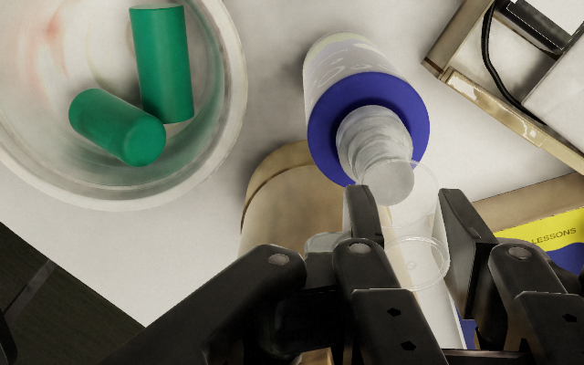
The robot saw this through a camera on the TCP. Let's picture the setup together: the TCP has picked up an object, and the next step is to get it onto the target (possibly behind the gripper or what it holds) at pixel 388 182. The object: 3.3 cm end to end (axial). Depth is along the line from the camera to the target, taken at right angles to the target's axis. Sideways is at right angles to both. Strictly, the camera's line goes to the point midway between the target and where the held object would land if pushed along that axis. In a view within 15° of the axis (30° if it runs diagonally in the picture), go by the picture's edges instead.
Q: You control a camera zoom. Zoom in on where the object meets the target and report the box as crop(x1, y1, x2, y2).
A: crop(270, 120, 470, 320)
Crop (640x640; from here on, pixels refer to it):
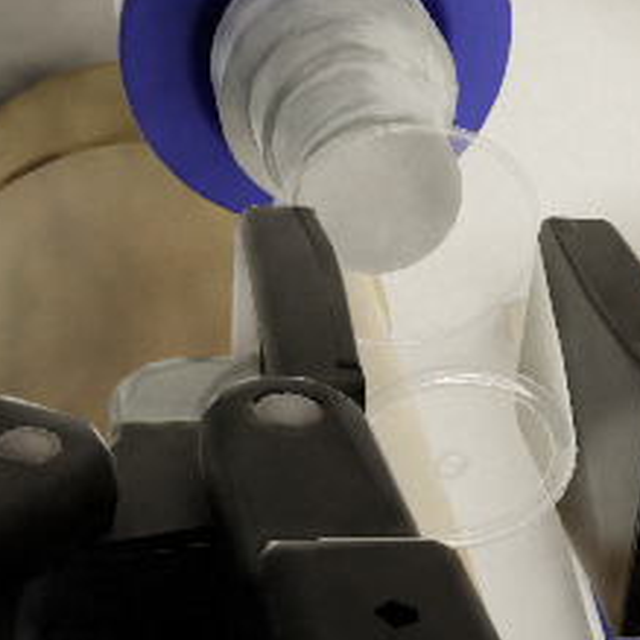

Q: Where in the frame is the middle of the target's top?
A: (378, 197)

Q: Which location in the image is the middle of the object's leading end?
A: (401, 237)

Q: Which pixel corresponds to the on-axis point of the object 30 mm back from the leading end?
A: (446, 441)

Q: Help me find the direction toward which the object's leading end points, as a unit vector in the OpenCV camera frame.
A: [0.02, -0.57, 0.82]

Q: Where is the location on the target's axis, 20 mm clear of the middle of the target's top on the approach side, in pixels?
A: (411, 280)

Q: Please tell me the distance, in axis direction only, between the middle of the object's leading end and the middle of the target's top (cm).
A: 0.4 cm

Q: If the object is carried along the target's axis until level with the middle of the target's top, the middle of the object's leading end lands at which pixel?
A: (394, 219)

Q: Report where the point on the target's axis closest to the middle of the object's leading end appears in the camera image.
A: (385, 214)

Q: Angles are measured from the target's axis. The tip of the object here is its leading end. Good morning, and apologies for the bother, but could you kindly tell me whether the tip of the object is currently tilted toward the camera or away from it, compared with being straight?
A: Toward

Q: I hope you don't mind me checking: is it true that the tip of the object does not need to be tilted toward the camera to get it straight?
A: Yes

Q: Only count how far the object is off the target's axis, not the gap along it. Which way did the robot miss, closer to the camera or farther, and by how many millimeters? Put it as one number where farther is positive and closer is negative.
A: +3 mm
